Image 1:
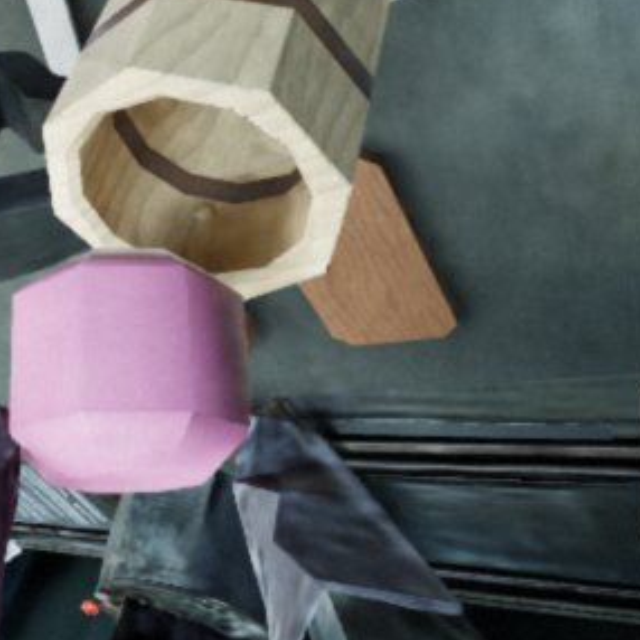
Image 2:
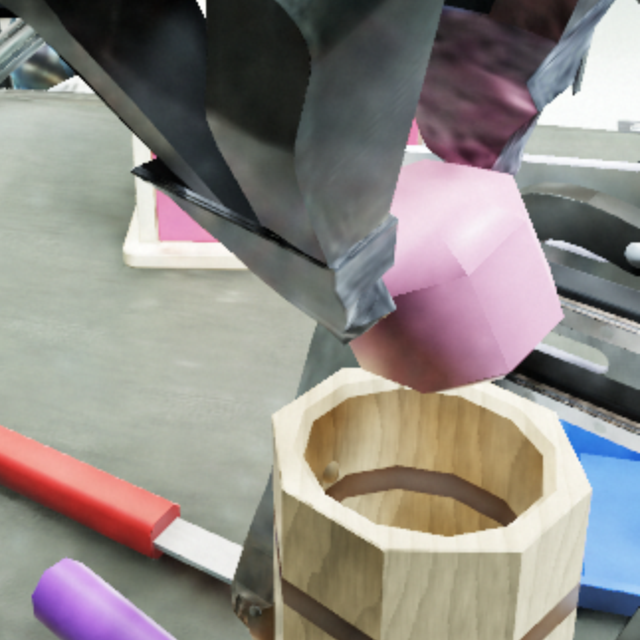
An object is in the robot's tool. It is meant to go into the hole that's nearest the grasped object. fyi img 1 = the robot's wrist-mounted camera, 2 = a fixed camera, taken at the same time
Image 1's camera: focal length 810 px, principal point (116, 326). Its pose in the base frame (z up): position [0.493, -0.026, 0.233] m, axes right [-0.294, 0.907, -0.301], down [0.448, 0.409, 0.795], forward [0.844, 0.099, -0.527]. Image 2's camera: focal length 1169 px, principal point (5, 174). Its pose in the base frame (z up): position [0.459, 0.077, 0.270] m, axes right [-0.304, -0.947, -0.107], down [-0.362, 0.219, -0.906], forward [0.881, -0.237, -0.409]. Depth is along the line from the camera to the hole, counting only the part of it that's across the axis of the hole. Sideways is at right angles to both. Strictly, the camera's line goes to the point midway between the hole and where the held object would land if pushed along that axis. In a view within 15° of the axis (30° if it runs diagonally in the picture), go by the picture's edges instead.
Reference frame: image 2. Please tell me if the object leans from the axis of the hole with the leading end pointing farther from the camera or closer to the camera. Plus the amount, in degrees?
8° farther
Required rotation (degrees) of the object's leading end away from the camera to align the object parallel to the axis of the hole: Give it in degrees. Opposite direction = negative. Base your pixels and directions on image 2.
-8
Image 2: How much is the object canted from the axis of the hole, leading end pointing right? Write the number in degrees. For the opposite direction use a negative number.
+21
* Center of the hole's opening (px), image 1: (189, 201)
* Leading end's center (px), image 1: (124, 280)
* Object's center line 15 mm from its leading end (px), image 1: (128, 395)
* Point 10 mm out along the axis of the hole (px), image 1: (170, 254)
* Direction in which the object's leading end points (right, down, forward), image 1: [-0.02, -0.93, 0.36]
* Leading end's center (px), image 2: (465, 343)
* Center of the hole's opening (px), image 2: (422, 450)
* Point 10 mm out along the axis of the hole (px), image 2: (425, 393)
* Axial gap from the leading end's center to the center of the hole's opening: 18 mm
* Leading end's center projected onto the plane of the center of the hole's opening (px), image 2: (459, 449)
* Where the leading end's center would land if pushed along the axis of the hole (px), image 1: (164, 177)
